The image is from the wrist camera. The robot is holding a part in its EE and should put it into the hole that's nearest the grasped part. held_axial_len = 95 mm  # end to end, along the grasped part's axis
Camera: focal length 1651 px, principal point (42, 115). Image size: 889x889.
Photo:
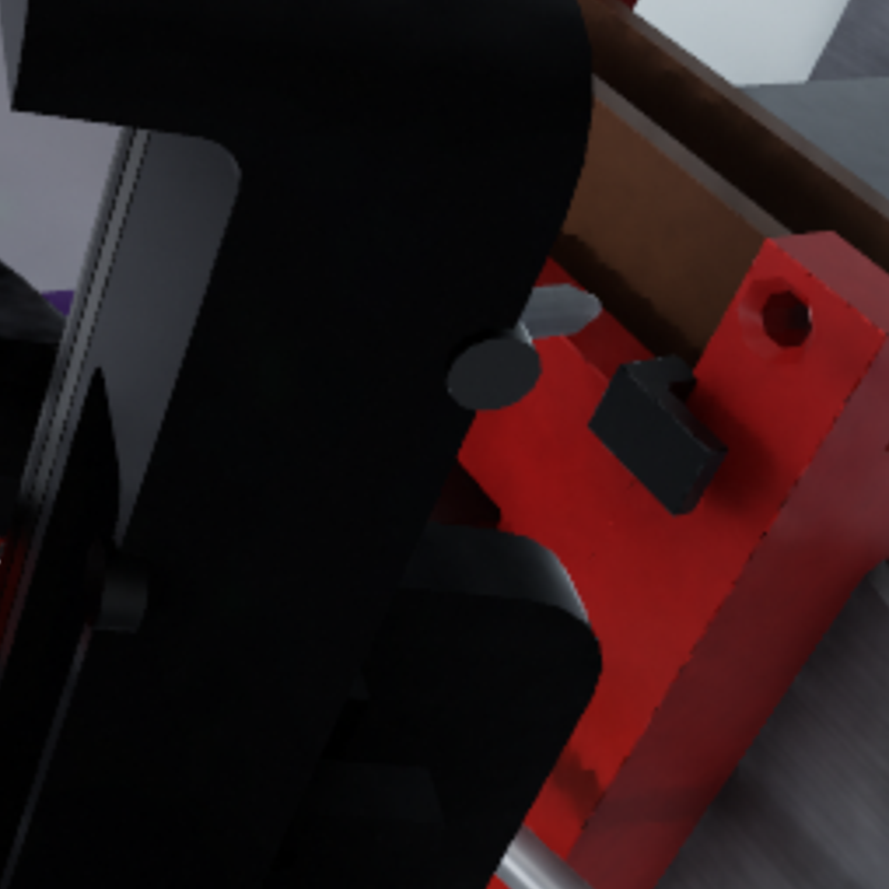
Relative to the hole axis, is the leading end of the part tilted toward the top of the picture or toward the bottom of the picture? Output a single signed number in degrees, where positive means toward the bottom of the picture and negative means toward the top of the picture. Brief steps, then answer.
Leading end at (595, 305)
10 mm back along its center line: (533, 313)
If it were straight, that would be at (534, 314)
The difference has a component of 1.0 px toward the top of the picture
At about 8.5 px/mm, that's 1.0 / 8.5 = 0.1 mm
Its tail end leans asin(0.1 / 10) = 1° that way, so its leading end points toward the bottom of the picture
Answer: +1

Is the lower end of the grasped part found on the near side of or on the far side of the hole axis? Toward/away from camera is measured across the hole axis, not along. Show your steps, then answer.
Leading end at (595, 305), hole at (775, 321)
Gap along the axis ≈ 33.8 mm
Pushed straight in, it lands at (782, 279)
Its miss has a component of 15.4 px to the near side
Scale that way ≈ 6.38 px/mm
Offset = 15.4 / 6.38 = 2.4 mm
Answer: near side
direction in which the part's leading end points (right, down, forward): [0.89, -0.04, 0.45]
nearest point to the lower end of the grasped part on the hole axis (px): (589, 350)
